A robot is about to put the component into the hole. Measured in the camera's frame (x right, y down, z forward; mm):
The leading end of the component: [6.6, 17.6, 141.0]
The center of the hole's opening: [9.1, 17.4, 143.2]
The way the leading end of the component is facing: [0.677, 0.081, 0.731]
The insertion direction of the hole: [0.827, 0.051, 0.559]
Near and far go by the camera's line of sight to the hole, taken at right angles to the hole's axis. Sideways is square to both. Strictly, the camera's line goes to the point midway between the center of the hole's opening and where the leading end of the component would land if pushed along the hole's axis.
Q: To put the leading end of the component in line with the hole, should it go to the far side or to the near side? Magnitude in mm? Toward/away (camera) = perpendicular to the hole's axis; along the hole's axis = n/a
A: Far side, 0.4 mm
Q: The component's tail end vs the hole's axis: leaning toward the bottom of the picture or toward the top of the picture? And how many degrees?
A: 0 deg
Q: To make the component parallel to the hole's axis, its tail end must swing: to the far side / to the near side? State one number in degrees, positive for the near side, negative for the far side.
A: -13
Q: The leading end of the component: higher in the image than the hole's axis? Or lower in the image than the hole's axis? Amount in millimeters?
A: Lower, 0.5 mm
